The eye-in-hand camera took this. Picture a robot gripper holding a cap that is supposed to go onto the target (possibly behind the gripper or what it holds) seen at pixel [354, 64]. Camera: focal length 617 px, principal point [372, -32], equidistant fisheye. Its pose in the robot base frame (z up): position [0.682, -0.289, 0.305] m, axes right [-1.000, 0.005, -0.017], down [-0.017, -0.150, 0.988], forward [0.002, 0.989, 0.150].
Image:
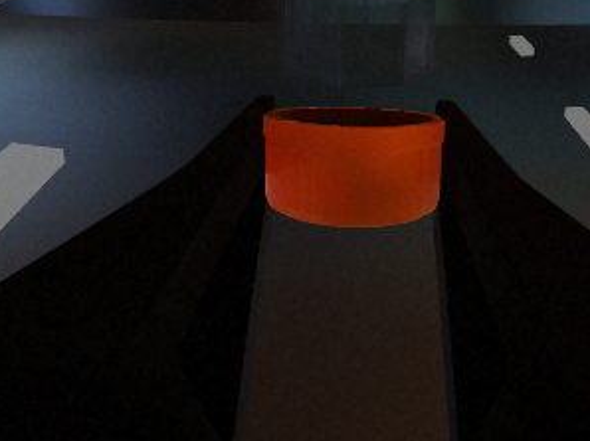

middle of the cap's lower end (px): [354, 116]
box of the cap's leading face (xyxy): [262, 106, 445, 128]
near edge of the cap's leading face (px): [354, 127]
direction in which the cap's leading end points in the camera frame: [0.03, -0.99, 0.13]
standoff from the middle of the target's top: 9.6 mm
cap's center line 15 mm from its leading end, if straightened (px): [353, 191]
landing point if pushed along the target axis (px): [354, 63]
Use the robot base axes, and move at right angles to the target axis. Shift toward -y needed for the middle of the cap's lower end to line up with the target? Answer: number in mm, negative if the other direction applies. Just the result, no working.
0.3
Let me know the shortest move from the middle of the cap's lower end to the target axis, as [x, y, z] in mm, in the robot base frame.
[0.0, -0.3, 0.0]
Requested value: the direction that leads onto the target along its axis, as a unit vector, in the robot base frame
[0.00, 0.00, -1.00]
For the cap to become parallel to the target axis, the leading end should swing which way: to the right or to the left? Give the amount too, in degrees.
left, 1 degree
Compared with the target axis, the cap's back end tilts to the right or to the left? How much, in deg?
left, 1 degree
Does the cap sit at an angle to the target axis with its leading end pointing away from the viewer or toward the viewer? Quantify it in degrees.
away, 16 degrees
